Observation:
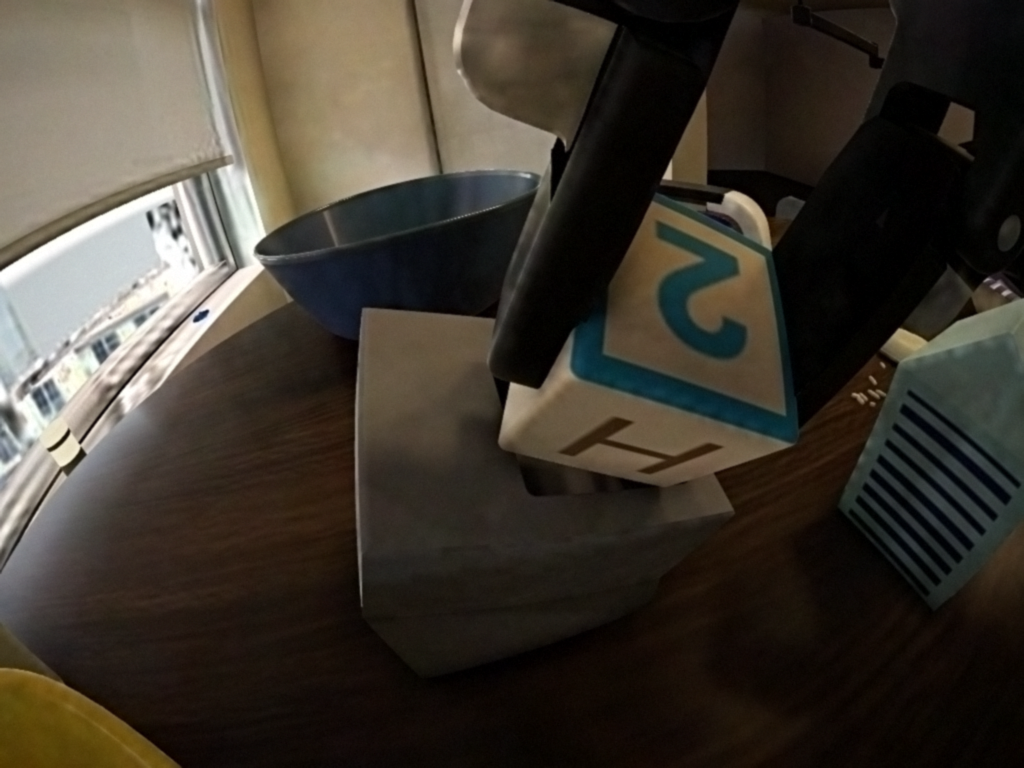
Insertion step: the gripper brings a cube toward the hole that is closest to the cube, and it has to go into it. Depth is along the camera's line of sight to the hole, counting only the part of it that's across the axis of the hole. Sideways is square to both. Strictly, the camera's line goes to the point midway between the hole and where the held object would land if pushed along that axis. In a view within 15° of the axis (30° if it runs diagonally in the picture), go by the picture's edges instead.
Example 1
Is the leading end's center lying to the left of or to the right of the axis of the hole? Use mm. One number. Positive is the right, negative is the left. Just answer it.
-1.1

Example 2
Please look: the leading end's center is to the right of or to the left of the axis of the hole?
left

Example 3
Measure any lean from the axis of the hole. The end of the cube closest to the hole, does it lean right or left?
It leans left.

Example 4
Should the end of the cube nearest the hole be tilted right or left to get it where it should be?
right

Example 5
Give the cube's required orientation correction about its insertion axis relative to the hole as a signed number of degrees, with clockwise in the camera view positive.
-17°

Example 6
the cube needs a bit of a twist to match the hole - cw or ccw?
ccw

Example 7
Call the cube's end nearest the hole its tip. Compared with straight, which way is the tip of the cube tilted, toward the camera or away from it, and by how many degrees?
Away from the camera, 24°

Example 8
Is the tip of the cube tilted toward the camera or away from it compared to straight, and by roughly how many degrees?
Away from the camera, 24°

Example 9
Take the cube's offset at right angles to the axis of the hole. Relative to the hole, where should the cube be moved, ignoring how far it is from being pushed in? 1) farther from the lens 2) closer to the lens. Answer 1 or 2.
1
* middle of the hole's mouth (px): [587, 417]
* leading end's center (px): [597, 385]
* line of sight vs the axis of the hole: 51 deg
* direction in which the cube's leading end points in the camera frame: [-0.25, 0.36, 0.90]
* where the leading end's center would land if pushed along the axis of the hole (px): [580, 417]
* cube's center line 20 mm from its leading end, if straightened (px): [649, 288]
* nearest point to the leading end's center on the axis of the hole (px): [605, 385]
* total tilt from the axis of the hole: 26 deg
